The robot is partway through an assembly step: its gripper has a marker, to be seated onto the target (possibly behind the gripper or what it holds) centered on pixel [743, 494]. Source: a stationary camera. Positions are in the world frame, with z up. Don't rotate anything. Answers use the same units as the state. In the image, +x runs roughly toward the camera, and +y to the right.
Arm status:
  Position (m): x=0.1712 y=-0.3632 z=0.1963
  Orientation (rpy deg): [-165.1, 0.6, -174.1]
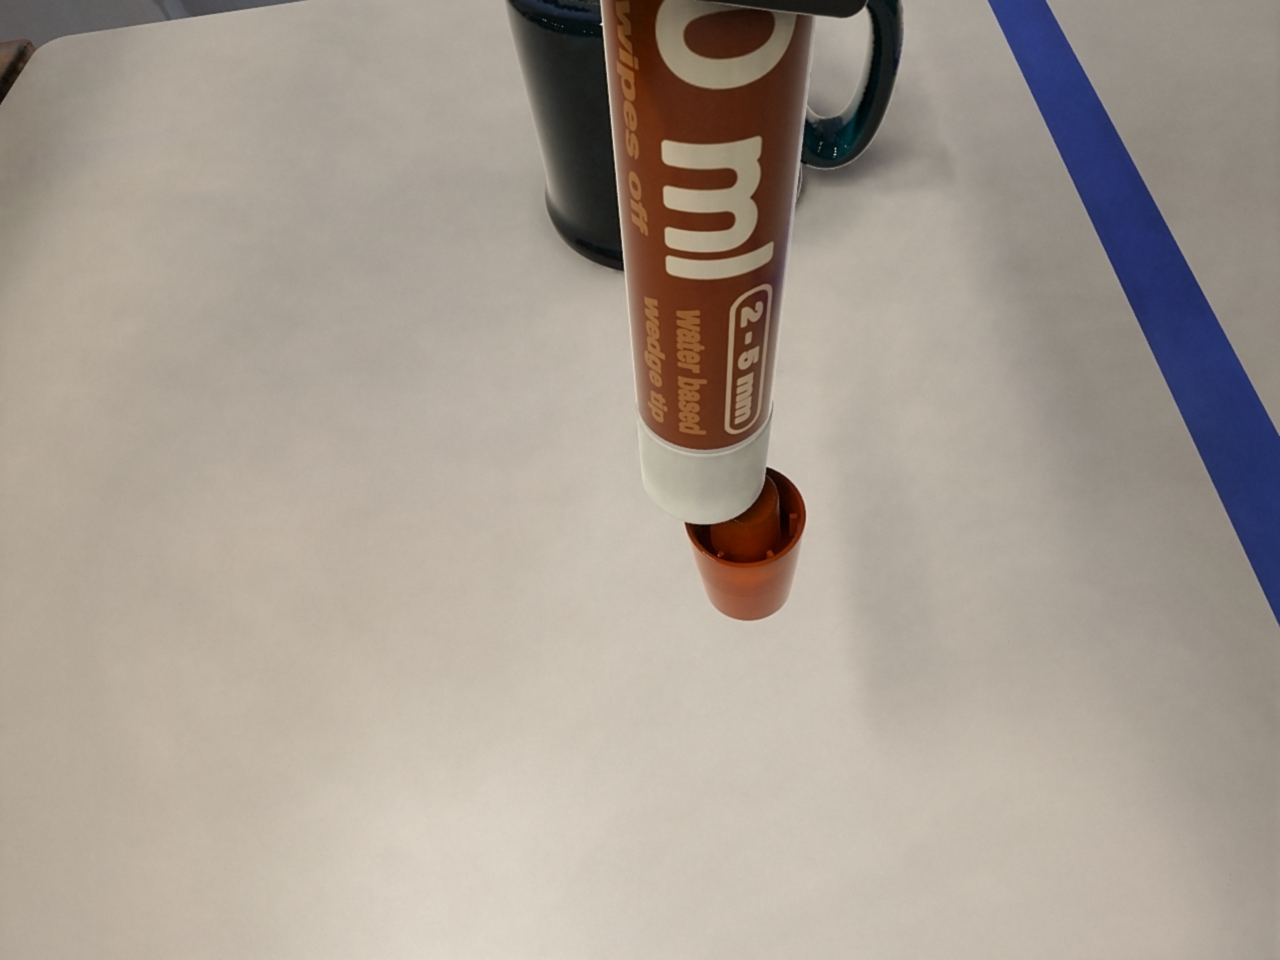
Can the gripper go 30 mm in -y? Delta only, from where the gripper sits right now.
x=0.0000 y=-0.0300 z=0.0000
